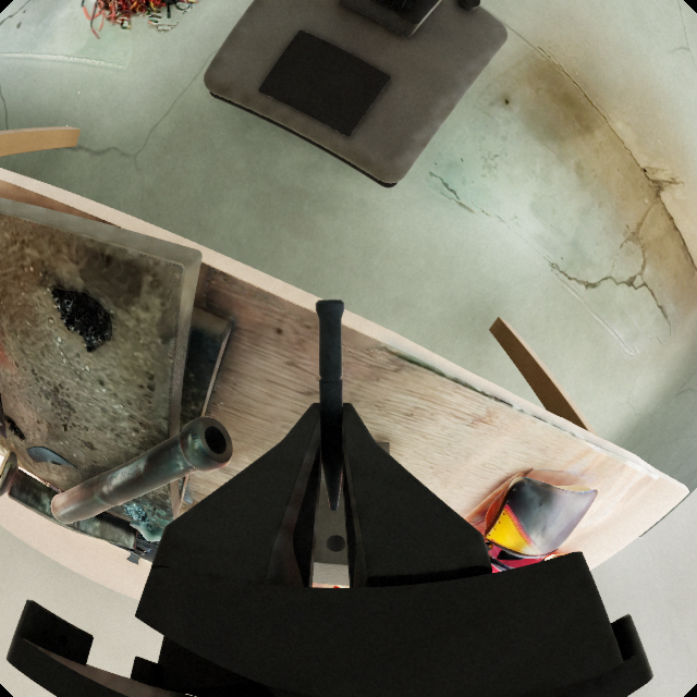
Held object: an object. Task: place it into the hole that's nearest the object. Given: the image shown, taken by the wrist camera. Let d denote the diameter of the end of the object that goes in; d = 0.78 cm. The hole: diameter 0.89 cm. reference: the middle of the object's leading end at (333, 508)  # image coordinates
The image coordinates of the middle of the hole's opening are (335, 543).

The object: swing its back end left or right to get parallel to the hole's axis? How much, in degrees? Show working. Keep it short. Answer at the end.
Leading end at (333, 508)
50 mm back along its center line: (331, 386)
If it were straight, that would be at (329, 416)
The difference has a component of 3.4 px right
At about 3.3 px/mm, that's 3.4 / 3.3 = 1.0 mm
Its back end leans asin(1.0 / 50) = 1° that way, so its leading end points left
Answer: left, 1 degree
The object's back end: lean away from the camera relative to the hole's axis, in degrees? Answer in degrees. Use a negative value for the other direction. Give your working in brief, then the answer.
If it were straight, the object would be seen about 31° from end-on
It's seen about 52° from end-on
Its back end leans 52 - 31 = 21° away from the camera, so its leading end points toward the camera
Answer: 21
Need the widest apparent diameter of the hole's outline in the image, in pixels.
20 px
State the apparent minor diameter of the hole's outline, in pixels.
17 px
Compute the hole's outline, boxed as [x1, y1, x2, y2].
[326, 535, 345, 551]
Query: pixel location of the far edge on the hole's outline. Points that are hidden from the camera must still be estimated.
(335, 535)
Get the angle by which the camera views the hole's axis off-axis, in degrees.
25 degrees
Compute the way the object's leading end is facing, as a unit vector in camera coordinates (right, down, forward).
[0.00, 0.98, 0.18]
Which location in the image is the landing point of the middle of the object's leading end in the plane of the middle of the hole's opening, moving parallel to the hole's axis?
(335, 543)
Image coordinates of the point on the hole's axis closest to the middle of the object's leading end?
(333, 508)
